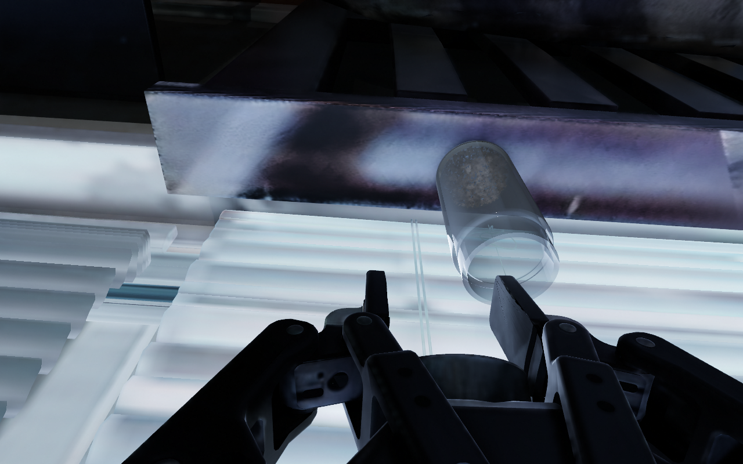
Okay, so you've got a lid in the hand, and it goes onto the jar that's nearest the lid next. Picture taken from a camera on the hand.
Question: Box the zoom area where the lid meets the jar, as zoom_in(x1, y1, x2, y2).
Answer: zoom_in(240, 44, 660, 464)
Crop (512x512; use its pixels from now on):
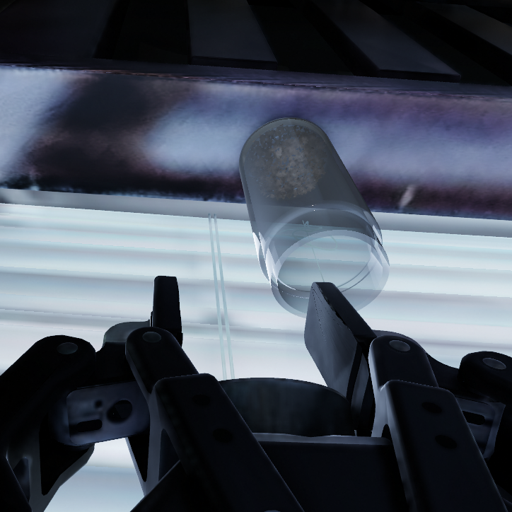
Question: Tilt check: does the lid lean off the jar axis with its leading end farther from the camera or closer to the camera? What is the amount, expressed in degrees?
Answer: closer, 19 deg
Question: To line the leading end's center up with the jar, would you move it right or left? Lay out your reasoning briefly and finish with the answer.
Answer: Leading end at (257, 408), jar at (329, 277)
Gap along the axis ≈ 50.3 mm
Pushed straight on, it lands at (238, 281)
Its miss has a component of 89.0 px left
Scale that way ≈ 3.08 px/mm
Offset = 89.0 / 3.08 = 28.9 mm
Answer: right
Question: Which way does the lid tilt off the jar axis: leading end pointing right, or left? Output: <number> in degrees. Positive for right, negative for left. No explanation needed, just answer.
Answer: 7
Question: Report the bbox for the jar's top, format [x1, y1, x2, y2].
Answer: [270, 229, 390, 320]
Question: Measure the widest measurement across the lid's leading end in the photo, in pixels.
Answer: 179 px
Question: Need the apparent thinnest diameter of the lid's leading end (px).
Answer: 56 px
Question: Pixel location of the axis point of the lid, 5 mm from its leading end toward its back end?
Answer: (259, 428)
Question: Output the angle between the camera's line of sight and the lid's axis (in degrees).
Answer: 73 deg
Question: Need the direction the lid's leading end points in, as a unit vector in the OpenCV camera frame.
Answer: [0.04, -0.81, 0.59]
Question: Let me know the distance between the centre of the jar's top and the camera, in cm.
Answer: 18.3 cm
